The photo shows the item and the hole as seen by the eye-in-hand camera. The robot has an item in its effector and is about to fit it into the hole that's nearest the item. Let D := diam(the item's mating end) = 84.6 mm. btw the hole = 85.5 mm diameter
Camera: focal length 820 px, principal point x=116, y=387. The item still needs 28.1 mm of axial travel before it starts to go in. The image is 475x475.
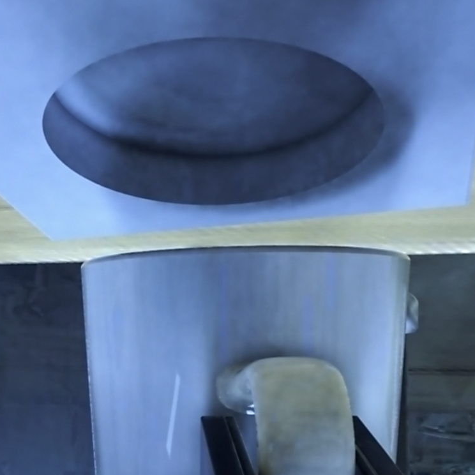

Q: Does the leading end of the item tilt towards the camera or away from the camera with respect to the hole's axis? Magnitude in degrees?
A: 14° towards
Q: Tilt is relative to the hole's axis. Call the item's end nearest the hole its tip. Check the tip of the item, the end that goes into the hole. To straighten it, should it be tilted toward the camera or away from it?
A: Away from it
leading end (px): x=240, y=261
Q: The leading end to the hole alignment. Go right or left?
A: left
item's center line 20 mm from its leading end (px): x=240, y=337
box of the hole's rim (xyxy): [42, 36, 384, 205]
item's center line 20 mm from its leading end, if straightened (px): x=239, y=335
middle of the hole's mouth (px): x=209, y=137
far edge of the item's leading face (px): x=237, y=272
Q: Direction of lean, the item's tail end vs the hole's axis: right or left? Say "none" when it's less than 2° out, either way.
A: none
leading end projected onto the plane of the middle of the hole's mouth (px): x=242, y=160
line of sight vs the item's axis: 85°
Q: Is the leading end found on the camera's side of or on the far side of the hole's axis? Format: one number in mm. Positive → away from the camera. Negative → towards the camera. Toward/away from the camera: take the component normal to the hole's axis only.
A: 13
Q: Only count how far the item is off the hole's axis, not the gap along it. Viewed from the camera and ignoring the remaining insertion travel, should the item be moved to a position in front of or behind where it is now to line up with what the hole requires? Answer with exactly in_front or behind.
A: in_front
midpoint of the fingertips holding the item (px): x=276, y=460
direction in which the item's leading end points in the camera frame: [-0.01, -1.00, -0.07]
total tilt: 14°
